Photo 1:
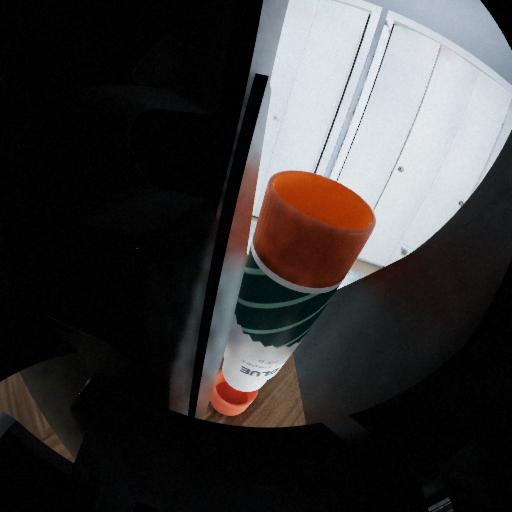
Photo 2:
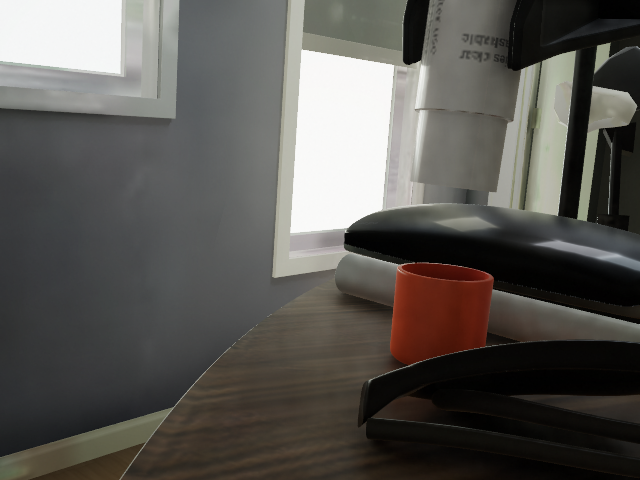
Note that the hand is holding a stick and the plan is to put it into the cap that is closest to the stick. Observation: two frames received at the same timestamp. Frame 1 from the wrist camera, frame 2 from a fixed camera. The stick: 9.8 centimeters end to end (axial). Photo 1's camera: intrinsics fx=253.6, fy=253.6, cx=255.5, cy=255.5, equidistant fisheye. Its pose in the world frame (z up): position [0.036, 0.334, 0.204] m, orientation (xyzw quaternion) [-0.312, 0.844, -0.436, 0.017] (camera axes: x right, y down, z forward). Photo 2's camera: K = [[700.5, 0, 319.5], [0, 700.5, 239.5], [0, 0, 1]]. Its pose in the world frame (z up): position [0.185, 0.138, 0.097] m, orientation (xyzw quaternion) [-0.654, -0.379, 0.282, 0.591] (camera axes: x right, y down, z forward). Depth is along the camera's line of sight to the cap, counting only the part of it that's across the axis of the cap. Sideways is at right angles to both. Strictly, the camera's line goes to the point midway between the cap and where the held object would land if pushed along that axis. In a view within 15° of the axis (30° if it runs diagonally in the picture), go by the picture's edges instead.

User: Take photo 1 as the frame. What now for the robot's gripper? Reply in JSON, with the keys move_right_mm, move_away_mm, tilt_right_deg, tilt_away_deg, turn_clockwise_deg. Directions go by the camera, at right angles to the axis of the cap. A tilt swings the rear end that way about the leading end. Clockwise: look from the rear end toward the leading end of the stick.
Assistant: {"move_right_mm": -0.4, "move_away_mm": 0.0, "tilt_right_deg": 1, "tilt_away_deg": 3, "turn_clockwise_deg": 0}
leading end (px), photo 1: (245, 370)
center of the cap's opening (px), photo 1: (236, 385)
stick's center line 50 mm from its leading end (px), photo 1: (271, 316)
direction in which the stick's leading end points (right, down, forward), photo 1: [-0.21, 0.73, 0.65]
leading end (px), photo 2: (452, 186)
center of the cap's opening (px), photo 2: (445, 271)
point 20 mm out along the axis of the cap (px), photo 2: (452, 200)
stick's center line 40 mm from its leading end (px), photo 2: (474, 37)
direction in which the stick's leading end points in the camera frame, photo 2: [-0.12, 0.99, 0.11]
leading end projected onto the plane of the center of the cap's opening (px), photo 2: (443, 271)
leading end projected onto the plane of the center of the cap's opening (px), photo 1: (236, 385)
